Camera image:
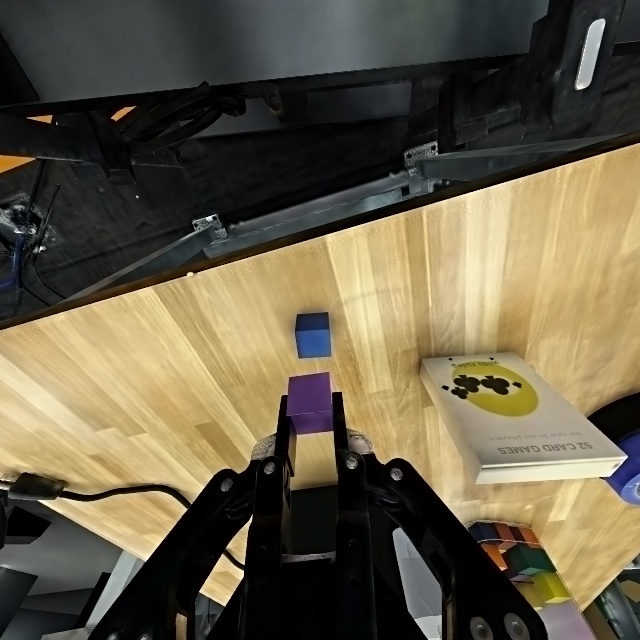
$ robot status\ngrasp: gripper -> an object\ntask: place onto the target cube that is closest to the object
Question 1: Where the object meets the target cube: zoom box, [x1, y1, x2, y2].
[230, 310, 370, 450]
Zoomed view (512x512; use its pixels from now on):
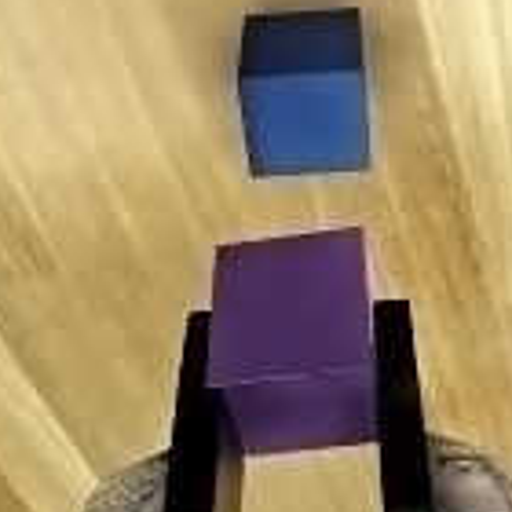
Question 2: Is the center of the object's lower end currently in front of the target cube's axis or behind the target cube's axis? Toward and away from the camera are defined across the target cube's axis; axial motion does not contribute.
Behind
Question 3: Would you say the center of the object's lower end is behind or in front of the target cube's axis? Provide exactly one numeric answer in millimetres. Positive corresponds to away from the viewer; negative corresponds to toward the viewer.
8.7
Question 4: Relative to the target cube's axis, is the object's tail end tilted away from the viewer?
Yes
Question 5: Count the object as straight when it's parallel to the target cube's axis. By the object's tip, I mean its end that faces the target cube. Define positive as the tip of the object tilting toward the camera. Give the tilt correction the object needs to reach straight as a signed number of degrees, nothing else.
-12
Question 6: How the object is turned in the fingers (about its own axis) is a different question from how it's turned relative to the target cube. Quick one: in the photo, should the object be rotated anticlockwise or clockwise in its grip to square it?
It should be rotated clockwise in its grip.
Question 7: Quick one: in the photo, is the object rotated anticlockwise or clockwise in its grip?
It's rotated anticlockwise in its grip.
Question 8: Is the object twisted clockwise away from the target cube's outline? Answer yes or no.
No
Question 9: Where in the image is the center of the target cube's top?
(306, 126)
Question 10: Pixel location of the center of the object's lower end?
(303, 275)
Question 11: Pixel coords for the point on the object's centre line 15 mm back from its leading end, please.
(304, 354)
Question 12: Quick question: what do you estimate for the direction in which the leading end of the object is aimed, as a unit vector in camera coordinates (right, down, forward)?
[-0.03, -0.68, 0.73]
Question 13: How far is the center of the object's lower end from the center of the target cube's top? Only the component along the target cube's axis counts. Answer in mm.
32.5 mm
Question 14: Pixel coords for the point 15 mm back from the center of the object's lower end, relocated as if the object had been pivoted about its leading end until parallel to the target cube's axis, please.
(302, 343)
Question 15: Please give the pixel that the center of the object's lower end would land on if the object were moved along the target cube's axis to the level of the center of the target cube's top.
(304, 160)
